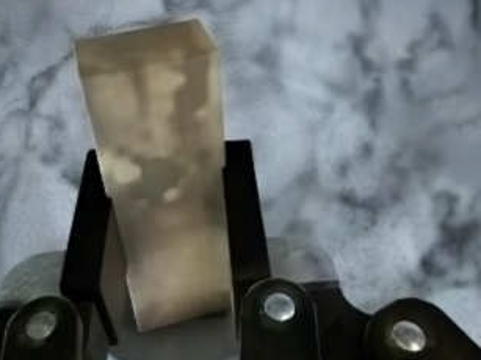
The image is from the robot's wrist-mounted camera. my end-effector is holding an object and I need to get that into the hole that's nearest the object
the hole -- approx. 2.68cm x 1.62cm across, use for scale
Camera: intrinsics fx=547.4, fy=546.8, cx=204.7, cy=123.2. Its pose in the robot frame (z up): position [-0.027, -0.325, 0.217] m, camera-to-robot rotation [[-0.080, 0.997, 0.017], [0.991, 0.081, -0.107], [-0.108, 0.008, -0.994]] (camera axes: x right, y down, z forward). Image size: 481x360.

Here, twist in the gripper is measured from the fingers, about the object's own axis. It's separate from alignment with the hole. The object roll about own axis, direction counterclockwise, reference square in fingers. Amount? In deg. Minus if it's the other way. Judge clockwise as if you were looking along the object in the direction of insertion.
14.0
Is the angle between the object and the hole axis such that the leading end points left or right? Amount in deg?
0.6° left
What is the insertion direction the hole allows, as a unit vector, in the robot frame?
[0.85, 0.11, -0.51]
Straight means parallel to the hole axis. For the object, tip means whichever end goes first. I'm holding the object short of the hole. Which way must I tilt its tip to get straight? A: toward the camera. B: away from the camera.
A
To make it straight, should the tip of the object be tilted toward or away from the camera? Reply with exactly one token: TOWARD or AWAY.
TOWARD
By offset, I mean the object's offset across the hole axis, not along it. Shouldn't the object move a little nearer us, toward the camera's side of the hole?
No
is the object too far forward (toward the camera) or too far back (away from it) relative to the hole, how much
too far forward, 2.9 mm
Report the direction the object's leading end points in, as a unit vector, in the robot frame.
[0.81, 0.07, -0.58]
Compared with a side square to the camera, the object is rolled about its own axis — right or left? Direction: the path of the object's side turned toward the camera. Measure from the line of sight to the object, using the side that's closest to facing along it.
Right
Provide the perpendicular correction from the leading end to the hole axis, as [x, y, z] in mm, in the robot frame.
[-1.2, -1.5, -2.3]
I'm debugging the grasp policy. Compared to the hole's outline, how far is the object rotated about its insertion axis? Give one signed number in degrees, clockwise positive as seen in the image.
-18.9°
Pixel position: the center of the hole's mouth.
(178, 294)
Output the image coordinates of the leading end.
(181, 297)
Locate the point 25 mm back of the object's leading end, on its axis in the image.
(171, 232)
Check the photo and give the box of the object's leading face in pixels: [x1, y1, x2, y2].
[130, 264, 235, 334]
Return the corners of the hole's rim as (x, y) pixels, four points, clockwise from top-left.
(135, 272), (228, 271), (226, 318), (124, 319)
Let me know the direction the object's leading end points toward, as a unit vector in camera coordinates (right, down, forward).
[0.07, 0.81, 0.59]
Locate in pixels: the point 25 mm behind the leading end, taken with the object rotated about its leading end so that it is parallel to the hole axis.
(169, 225)
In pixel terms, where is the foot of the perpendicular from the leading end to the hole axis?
(177, 289)
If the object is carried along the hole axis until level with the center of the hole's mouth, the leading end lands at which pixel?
(182, 301)
